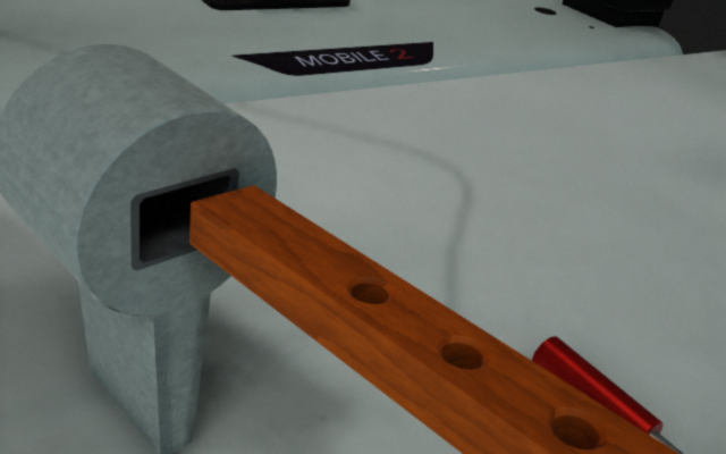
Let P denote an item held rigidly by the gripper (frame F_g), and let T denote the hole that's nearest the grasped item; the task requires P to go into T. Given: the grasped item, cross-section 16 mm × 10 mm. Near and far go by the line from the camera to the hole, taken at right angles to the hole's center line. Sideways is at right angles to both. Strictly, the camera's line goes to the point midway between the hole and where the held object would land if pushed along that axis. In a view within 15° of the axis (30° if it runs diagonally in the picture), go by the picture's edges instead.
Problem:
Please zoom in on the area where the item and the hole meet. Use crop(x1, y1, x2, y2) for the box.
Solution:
crop(30, 10, 410, 390)
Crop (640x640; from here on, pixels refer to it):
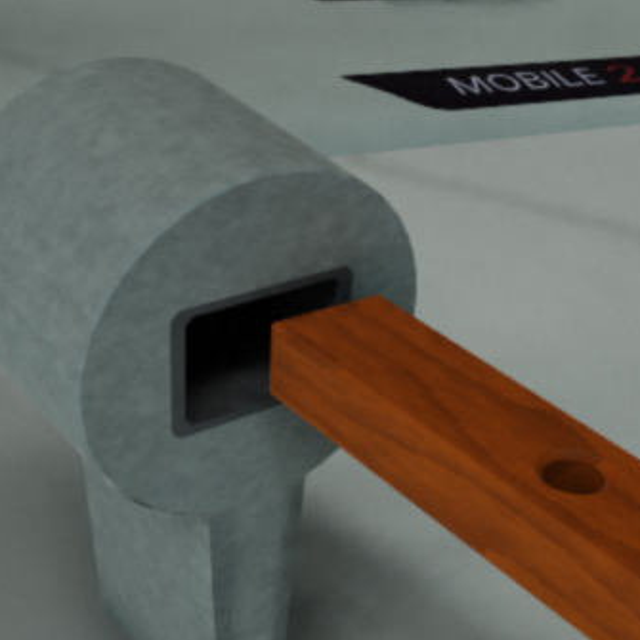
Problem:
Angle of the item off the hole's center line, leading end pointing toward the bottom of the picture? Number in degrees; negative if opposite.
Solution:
2.8
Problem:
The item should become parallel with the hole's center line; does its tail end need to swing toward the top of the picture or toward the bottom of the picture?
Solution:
Down
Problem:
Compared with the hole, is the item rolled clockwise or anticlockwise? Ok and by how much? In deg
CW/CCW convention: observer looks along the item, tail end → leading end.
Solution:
Clockwise, 1.7 deg
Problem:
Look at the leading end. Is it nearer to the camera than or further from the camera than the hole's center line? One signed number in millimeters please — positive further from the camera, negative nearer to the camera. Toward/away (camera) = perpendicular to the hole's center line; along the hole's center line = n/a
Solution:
3
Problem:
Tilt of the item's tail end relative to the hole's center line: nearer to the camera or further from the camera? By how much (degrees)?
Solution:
Nearer, 2.3 deg
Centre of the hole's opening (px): (264, 350)
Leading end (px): (323, 342)
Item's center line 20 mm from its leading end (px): (429, 415)
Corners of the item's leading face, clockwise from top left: (268, 320), (379, 290), (374, 361), (266, 395)
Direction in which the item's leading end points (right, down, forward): [-0.70, -0.42, 0.58]
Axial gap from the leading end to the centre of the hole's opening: 4 mm
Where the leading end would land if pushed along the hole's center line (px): (306, 328)
